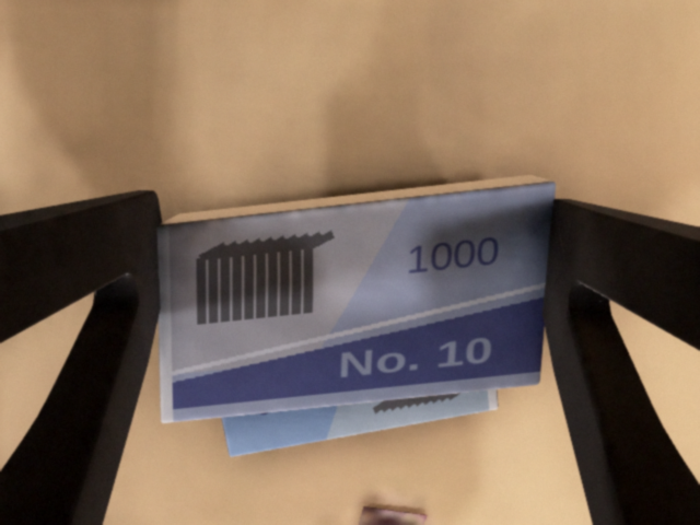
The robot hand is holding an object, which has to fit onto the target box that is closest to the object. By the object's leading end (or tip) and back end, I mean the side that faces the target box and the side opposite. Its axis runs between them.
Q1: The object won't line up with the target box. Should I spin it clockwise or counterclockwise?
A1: Spin it 4° counterclockwise.

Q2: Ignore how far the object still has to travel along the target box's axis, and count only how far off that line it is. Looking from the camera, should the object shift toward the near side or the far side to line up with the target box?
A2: Far side

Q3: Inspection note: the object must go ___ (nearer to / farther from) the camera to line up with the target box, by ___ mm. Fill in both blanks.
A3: Farther from, 14.3 mm
